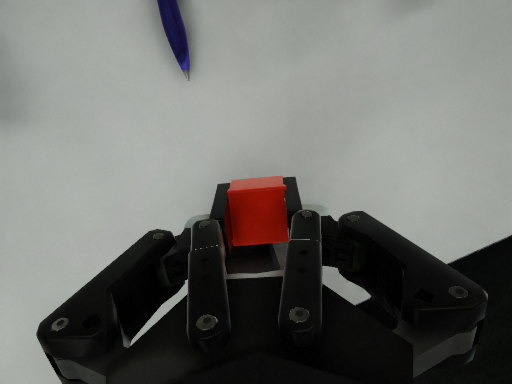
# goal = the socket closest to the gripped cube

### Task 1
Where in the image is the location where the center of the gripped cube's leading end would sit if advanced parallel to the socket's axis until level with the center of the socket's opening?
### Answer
(264, 261)
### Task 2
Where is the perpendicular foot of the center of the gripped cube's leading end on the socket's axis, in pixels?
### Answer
(240, 229)
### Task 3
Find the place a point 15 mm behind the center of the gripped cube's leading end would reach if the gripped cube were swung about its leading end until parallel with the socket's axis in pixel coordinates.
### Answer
(259, 212)
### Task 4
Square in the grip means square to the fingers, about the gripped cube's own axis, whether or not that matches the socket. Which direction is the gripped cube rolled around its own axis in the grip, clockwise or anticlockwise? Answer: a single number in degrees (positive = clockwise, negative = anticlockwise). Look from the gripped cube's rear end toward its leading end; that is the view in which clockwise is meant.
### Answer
-0.7
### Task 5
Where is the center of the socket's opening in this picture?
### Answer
(244, 254)
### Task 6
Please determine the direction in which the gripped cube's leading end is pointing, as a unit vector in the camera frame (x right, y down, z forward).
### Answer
[0.10, 0.97, 0.22]
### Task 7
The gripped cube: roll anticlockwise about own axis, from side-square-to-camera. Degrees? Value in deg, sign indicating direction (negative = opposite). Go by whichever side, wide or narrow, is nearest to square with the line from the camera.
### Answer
-2.1
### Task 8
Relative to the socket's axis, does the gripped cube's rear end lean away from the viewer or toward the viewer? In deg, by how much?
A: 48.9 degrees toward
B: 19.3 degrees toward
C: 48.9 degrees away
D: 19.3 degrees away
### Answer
D
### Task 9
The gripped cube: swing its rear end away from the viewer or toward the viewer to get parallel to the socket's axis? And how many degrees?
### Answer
Toward, 19.3 degrees
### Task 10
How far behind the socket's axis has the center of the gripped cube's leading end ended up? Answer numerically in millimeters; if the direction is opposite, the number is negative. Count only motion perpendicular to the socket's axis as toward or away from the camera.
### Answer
-8
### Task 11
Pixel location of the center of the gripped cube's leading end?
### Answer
(262, 235)
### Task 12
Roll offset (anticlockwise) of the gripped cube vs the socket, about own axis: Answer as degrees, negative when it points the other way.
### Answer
-9.7
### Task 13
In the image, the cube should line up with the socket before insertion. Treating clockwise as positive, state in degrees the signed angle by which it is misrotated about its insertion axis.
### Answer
+9.7°
